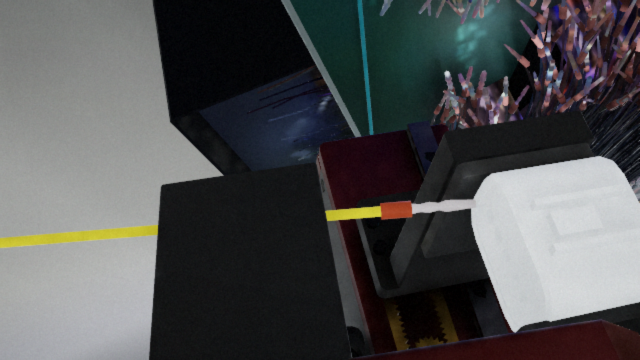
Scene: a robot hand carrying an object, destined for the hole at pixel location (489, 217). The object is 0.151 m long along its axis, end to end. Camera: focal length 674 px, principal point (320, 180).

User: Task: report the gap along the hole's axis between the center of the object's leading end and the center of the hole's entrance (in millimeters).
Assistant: 1.5 mm
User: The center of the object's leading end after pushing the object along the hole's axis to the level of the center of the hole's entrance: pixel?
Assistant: (482, 202)
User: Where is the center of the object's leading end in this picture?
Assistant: (475, 203)
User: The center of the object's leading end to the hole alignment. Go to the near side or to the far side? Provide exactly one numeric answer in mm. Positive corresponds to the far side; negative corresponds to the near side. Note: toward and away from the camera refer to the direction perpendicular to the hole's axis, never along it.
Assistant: -1.5
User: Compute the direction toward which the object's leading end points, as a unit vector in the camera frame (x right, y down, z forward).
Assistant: [1.00, -0.08, -0.03]
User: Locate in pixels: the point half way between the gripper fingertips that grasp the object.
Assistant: (247, 213)
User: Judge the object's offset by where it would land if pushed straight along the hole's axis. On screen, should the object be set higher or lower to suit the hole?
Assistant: lower
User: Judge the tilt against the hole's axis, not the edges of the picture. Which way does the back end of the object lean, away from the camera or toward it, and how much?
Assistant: Away from the camera, 12 degrees.
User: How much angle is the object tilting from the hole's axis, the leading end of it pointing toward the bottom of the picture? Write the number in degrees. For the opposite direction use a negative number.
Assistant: 5
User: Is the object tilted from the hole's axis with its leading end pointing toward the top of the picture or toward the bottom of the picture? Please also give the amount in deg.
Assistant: down, 5 degrees
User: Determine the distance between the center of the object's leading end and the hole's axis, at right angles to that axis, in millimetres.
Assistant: 3.3 mm
